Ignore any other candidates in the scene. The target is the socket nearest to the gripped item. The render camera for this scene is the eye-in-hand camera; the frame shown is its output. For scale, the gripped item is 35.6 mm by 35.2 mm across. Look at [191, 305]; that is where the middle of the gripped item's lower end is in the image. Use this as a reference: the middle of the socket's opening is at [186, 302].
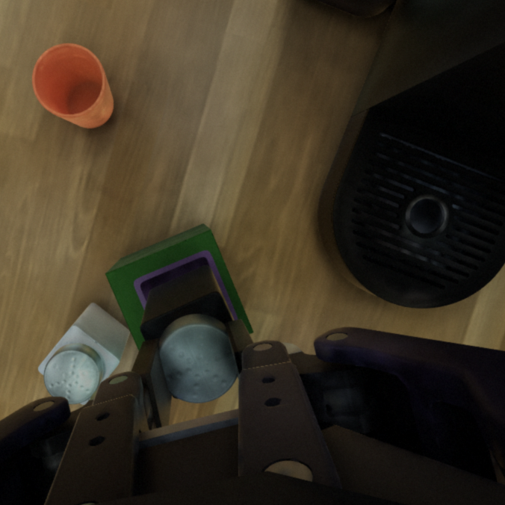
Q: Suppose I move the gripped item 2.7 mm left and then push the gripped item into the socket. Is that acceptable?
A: Not yet. Tilt the gripped item's tail end 3° closer to the camera, pivoting on its leading end. Then make that move, and slide it straight in.
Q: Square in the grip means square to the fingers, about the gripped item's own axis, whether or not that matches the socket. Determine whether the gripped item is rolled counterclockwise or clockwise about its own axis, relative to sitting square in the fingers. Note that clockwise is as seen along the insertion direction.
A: counterclockwise
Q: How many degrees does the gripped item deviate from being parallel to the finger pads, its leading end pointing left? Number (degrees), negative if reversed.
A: 0
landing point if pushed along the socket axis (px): [190, 301]
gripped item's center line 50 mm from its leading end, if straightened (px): [196, 340]
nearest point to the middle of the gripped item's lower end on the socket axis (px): [186, 306]
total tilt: 3°
